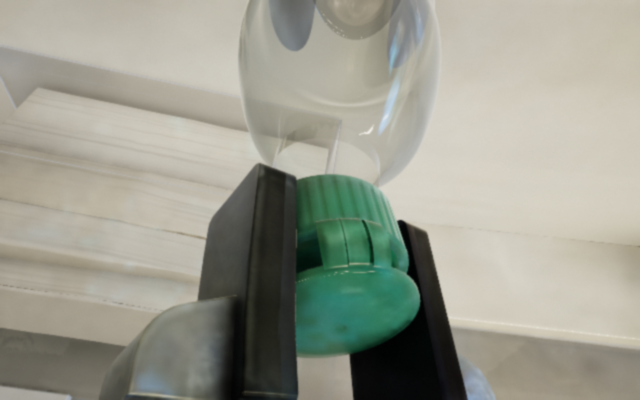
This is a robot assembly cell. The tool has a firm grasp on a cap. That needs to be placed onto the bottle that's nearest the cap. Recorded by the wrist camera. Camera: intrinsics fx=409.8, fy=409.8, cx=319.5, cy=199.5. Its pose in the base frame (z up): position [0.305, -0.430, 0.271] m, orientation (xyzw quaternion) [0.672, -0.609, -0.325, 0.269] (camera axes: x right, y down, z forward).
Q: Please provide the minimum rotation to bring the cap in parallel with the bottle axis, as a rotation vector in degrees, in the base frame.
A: [-14, -5, 0]

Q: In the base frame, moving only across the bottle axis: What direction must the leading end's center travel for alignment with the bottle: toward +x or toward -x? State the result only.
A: +x

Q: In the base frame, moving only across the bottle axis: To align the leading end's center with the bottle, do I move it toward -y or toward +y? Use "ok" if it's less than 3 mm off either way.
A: ok

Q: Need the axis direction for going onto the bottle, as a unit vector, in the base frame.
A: [0.00, 0.00, -1.00]

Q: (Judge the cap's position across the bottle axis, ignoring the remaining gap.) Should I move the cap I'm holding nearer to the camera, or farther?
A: I should move it nearer.

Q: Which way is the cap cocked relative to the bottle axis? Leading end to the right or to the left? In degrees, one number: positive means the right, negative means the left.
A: -14

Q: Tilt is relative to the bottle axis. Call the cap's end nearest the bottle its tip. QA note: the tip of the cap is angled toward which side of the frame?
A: Left
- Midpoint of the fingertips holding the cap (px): (319, 220)
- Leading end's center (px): (320, 228)
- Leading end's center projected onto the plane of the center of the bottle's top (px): (328, 174)
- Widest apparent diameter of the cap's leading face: 148 px
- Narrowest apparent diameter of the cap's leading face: 96 px
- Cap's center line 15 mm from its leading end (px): (332, 292)
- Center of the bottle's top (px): (327, 165)
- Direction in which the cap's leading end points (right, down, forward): [-0.14, -0.70, 0.70]
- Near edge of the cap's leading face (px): (326, 173)

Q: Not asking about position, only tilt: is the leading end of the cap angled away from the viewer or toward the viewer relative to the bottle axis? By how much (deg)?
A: 6° away

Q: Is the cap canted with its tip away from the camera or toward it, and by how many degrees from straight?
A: Tip away from the camera, 6°
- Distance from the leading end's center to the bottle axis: 3 mm
